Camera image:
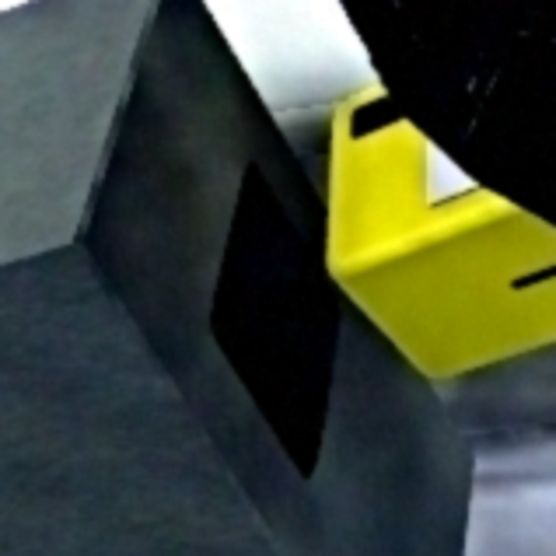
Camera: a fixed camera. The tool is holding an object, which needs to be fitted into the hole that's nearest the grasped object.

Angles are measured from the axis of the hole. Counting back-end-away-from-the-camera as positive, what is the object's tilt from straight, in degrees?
-4 degrees
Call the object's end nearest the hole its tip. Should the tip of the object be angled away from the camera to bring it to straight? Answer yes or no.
no
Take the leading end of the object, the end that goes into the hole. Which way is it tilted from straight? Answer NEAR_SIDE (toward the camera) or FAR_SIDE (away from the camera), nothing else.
FAR_SIDE
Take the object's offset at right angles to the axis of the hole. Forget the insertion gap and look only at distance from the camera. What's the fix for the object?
Move it toward the camera.
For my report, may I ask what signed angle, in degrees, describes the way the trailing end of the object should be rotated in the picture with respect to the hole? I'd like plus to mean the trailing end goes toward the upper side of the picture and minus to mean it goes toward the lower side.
-6°
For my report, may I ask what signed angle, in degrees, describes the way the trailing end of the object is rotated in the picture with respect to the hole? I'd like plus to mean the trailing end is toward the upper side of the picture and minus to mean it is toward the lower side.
+6°
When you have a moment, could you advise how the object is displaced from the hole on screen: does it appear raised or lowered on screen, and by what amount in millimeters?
Raised, 5 mm
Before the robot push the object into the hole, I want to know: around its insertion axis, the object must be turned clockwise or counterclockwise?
Clockwise
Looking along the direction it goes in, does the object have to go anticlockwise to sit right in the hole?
No
